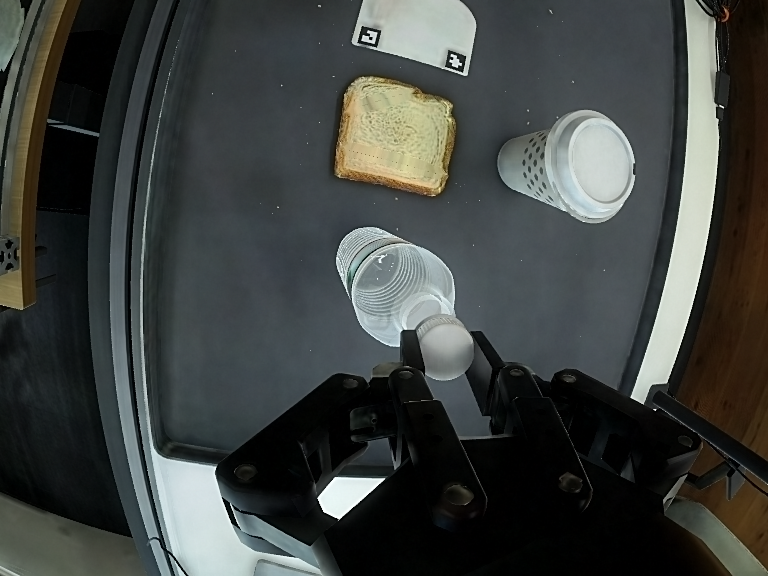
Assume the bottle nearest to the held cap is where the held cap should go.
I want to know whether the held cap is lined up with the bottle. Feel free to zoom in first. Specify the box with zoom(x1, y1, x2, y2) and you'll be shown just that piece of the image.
zoom(370, 240, 510, 380)
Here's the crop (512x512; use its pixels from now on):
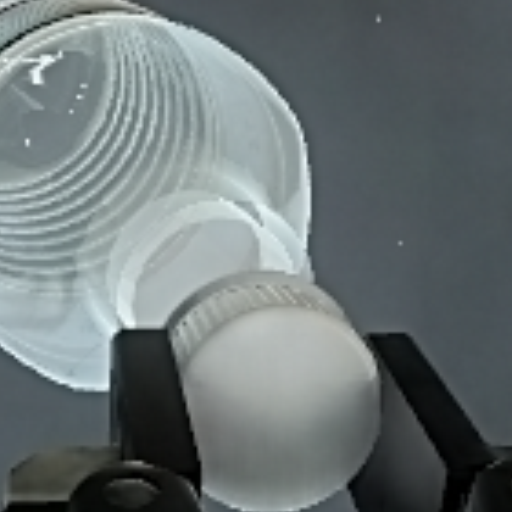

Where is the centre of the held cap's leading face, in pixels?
(253, 375)

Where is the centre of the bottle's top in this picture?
(215, 301)

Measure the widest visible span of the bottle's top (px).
173 px

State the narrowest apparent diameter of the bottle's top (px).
154 px

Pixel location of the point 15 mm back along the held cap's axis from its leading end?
(277, 411)

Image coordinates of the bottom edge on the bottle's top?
(212, 382)

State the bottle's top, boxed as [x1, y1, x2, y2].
[130, 217, 297, 381]

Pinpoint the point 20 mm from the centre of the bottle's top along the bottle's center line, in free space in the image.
(266, 357)

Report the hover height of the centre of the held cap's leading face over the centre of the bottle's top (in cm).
0.62 cm

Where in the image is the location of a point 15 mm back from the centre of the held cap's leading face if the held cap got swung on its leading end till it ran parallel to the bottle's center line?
(294, 422)

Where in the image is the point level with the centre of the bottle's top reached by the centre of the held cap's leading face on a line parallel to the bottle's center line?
(238, 357)

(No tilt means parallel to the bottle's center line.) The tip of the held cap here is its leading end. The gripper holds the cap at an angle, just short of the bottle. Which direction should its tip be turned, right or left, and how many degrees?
Left, 8 degrees

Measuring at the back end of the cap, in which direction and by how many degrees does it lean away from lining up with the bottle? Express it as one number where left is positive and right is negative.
+8°

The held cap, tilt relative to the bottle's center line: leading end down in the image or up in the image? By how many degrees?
down, 6°

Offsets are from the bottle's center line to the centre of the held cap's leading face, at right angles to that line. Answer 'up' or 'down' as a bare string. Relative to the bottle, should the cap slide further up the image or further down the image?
up

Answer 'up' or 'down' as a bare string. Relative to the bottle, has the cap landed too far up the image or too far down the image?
down
